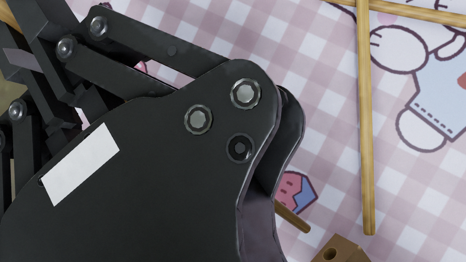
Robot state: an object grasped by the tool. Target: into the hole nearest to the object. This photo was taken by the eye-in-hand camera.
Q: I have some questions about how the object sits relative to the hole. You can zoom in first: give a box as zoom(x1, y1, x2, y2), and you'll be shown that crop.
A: zoom(270, 162, 370, 262)
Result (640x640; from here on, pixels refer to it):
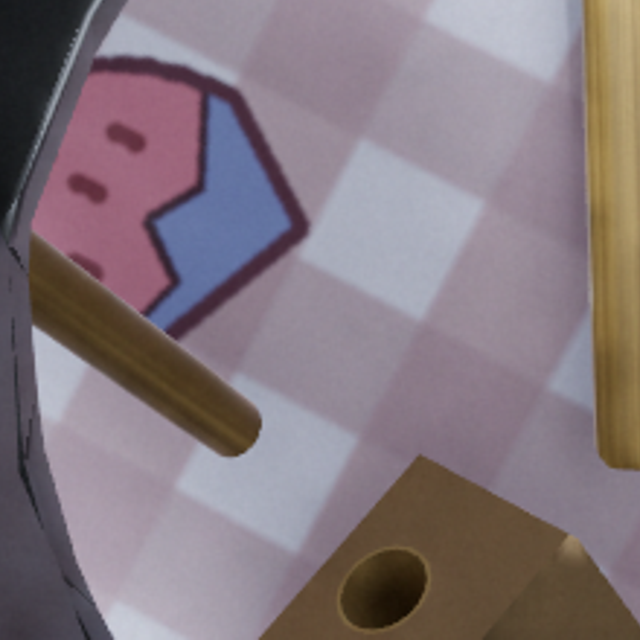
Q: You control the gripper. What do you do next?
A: Swing the object's back end 9° right and 16° away from the camera, pivoting on its leading end. Move the object 1.3 mm right and 7.1 mm toward the camera. Then slide it straight in.
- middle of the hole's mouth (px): (383, 589)
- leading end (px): (239, 432)
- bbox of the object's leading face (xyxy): [212, 402, 267, 462]
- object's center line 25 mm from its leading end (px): (72, 308)
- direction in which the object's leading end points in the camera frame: [0.61, 0.52, 0.60]
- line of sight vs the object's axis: 36°
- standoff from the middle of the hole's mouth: 15.1 mm
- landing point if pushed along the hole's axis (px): (331, 549)
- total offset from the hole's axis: 7.2 mm
